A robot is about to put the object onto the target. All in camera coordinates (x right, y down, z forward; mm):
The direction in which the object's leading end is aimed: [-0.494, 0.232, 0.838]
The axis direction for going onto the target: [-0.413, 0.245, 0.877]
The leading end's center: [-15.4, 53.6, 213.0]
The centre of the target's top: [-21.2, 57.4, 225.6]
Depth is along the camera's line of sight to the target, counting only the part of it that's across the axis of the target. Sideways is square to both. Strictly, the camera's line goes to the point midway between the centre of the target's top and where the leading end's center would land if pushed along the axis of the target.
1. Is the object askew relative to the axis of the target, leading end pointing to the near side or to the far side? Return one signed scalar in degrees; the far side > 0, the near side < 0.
-5
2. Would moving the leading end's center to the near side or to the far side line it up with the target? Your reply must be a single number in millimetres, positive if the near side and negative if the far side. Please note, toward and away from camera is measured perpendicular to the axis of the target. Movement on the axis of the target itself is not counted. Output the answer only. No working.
0
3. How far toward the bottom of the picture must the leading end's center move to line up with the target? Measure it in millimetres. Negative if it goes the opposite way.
0
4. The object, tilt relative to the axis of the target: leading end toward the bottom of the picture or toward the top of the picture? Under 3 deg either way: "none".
none
